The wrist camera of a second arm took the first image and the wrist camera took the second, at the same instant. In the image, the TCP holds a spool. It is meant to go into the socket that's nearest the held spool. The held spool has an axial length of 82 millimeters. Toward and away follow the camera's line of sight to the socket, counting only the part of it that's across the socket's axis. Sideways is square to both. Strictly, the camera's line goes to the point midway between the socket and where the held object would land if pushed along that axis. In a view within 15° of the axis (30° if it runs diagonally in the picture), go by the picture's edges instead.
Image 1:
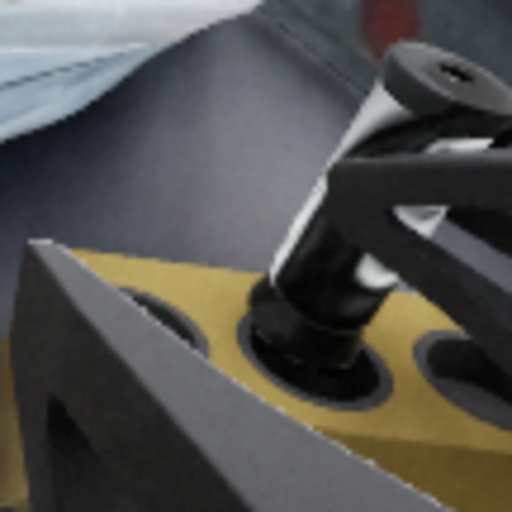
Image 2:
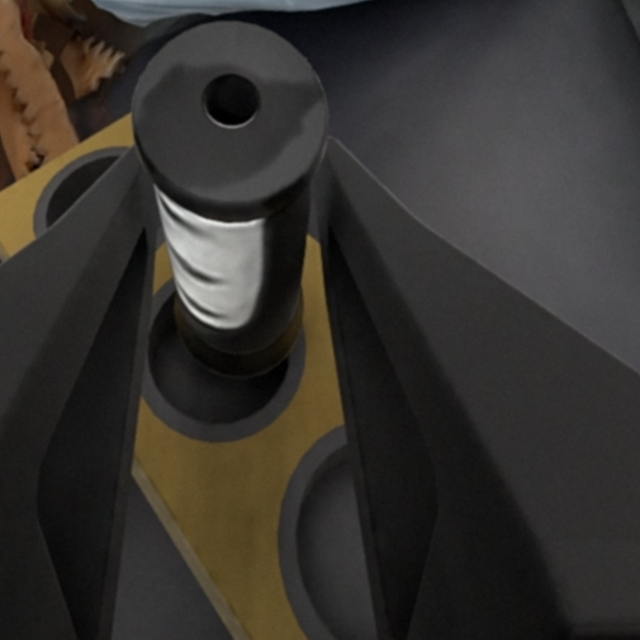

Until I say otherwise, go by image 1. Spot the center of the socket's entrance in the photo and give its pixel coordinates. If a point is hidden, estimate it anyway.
(312, 356)
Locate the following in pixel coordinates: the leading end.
(298, 329)
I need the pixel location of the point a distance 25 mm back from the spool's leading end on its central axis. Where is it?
(342, 259)
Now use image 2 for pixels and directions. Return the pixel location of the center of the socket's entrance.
(219, 341)
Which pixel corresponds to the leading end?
(239, 307)
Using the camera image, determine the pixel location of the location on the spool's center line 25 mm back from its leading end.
(237, 265)
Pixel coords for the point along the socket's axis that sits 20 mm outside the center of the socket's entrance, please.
(216, 296)
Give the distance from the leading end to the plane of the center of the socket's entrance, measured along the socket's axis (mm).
2.2
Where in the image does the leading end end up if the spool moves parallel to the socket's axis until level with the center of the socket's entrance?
(239, 312)
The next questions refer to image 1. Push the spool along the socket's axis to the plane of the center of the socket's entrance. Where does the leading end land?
(295, 335)
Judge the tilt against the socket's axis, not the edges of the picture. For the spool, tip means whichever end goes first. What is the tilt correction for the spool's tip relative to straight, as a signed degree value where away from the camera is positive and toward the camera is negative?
-2°
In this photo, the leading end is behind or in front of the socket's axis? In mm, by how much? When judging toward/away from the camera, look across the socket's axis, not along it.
5.6 mm behind
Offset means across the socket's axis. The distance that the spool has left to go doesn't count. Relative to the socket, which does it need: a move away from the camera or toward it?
toward
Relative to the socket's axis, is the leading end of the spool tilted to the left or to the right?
Left
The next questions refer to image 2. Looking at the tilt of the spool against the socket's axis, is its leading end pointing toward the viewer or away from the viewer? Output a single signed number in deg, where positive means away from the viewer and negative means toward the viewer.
8
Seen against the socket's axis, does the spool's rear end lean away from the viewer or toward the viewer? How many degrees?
8° toward
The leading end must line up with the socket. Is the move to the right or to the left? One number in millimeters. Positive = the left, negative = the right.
4.7
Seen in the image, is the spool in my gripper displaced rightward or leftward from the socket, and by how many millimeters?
Rightward, 4.7 mm
